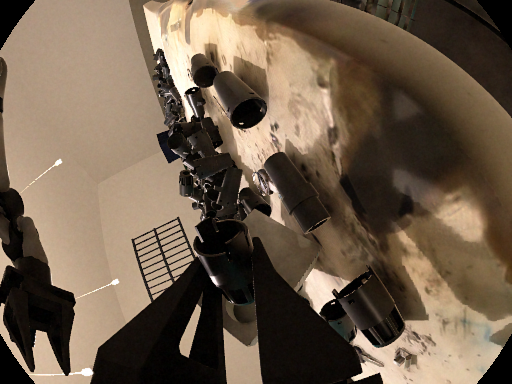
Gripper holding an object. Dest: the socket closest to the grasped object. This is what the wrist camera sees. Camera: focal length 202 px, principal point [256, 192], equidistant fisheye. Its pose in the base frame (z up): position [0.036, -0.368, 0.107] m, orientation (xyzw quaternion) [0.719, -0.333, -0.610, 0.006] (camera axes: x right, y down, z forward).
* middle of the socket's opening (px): [244, 304]
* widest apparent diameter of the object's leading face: 40 px
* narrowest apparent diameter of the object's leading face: 30 px
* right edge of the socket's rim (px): [264, 304]
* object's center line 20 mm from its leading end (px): [232, 265]
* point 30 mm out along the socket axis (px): [236, 294]
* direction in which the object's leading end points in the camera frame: [0.23, 0.87, 0.43]
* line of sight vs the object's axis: 39.4 degrees
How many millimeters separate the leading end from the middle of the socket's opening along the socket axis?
Unclear when looking along the axis: roughly 21 to 36 mm. A look from the side would settle it.
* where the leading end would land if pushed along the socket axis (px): [249, 298]
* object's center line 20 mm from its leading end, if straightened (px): [237, 279]
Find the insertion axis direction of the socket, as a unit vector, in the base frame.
[-0.96, -0.27, 0.00]
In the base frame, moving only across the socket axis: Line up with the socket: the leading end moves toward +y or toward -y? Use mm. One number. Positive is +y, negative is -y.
-2
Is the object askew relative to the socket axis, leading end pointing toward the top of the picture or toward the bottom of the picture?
down
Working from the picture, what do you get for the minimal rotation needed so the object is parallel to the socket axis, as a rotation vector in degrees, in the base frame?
[1, -3, -23]
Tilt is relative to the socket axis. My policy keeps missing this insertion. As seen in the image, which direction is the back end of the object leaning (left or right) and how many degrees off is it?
Left, 8.1 degrees
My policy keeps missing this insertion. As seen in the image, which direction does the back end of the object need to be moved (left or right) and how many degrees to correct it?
Right, 8.1 degrees
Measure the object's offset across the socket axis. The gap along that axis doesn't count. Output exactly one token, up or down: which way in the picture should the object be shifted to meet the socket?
down
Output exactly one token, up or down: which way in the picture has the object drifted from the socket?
up
